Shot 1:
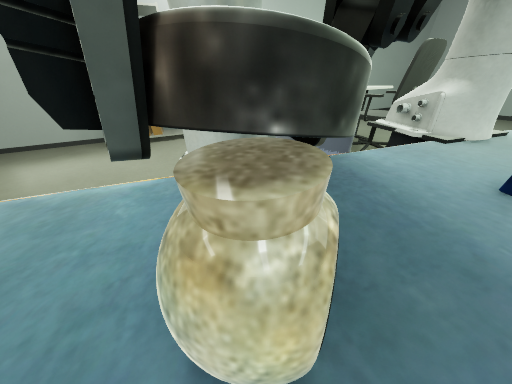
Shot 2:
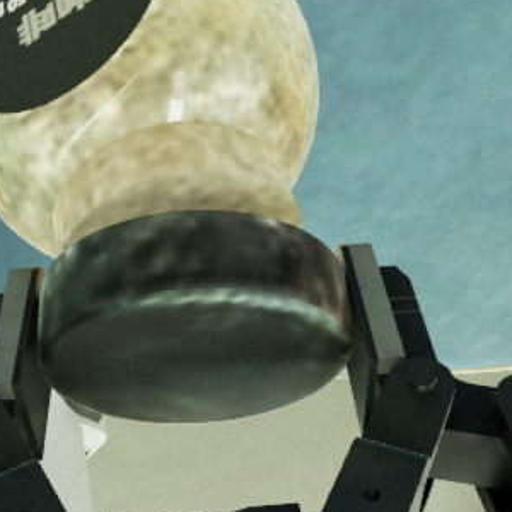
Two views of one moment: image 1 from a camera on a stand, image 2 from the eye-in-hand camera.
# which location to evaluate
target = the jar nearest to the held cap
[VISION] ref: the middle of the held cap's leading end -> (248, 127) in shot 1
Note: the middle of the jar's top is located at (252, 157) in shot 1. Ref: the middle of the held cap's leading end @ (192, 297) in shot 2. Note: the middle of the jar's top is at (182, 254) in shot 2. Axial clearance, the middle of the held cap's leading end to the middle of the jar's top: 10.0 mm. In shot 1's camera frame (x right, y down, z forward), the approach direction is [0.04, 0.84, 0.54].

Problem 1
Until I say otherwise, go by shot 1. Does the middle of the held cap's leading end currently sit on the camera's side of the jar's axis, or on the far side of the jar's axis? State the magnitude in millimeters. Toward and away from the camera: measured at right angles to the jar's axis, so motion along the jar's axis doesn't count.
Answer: Far side, 2 mm
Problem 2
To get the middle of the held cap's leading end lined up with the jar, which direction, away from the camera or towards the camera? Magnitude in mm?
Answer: Towards, 2 mm
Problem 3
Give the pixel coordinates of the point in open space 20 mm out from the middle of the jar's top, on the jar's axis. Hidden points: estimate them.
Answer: (249, 94)
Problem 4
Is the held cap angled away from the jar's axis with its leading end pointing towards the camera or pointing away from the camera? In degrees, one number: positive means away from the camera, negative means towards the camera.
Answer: -10
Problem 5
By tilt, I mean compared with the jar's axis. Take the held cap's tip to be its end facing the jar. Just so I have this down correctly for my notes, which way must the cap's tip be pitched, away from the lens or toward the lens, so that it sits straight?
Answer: Away
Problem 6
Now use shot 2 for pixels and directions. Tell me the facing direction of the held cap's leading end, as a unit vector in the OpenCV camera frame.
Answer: [-0.06, -0.85, 0.53]
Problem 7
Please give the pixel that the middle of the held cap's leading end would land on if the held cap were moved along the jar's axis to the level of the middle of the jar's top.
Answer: (182, 261)
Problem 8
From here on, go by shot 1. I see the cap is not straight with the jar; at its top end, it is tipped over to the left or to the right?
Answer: It is tipped to the right.
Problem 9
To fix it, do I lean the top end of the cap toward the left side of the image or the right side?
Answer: Left side
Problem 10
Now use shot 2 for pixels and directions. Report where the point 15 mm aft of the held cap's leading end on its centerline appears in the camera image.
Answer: (196, 361)
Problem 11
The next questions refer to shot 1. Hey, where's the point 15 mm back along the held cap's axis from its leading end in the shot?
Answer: (250, 75)
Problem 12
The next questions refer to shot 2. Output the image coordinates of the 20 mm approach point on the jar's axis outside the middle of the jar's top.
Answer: (205, 330)
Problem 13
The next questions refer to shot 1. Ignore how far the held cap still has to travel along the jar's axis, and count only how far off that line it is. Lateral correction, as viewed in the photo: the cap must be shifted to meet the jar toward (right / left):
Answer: Right
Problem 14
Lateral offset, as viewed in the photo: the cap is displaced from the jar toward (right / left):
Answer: Left
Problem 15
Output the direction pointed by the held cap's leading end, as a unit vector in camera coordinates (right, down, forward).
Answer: [-0.06, 0.92, 0.38]
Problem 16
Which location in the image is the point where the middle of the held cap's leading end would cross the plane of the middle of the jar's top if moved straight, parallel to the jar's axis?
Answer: (249, 155)
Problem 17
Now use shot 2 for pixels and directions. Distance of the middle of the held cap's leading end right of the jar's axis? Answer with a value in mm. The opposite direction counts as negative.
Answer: -1
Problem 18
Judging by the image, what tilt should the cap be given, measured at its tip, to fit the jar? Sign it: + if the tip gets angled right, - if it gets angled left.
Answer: -11°
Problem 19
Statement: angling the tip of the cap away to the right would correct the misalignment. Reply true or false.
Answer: false
